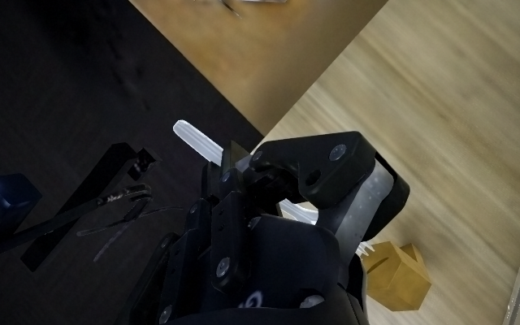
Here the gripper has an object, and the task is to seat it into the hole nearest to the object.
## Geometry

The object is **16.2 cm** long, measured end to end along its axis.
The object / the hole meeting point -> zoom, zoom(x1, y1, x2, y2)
zoom(290, 185, 430, 325)
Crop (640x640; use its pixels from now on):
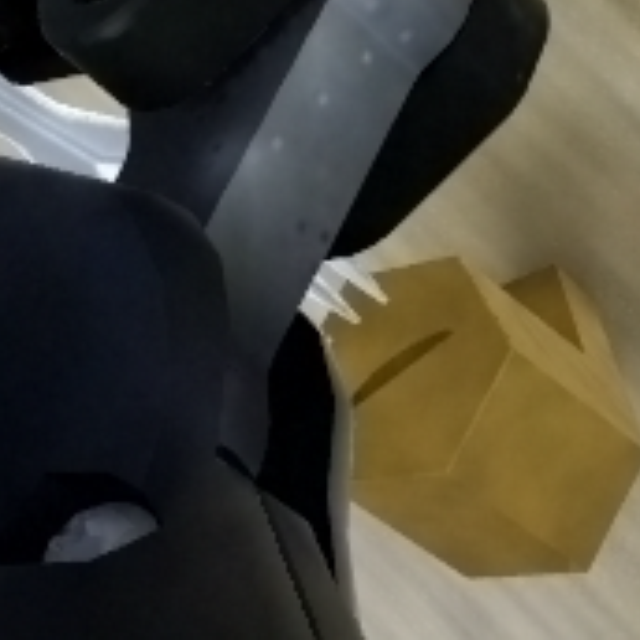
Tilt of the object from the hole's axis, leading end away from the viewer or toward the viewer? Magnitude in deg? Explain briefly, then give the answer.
Leading end at (344, 334)
50 mm back along its center line: (134, 187)
If it were straight, that would be at (126, 174)
The difference has a component of 14.0 px toward the viewer
At about 4.29 px/mm, that's 14.0 / 4.29 = 3.3 mm
Its tail end leans asin(3.3 / 50) = 4° that way, so its leading end points away from the viewer
Final answer: away, 4°
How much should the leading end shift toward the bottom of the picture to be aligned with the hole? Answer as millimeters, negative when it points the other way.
-0.2
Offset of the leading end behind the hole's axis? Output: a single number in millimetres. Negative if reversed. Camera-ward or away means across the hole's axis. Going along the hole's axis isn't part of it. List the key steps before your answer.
Leading end at (344, 334), hole at (393, 367)
Gap along the axis ≈ 20.3 mm
Pushed straight in, it lands at (424, 392)
Its miss has a component of 39.4 px toward the viewer
Scale that way ≈ 4.95 px/mm
Offset = 39.4 / 4.95 = 8.0 mm
Final answer: -8.0
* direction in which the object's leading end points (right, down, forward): [0.72, 0.53, 0.45]
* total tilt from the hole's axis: 4°
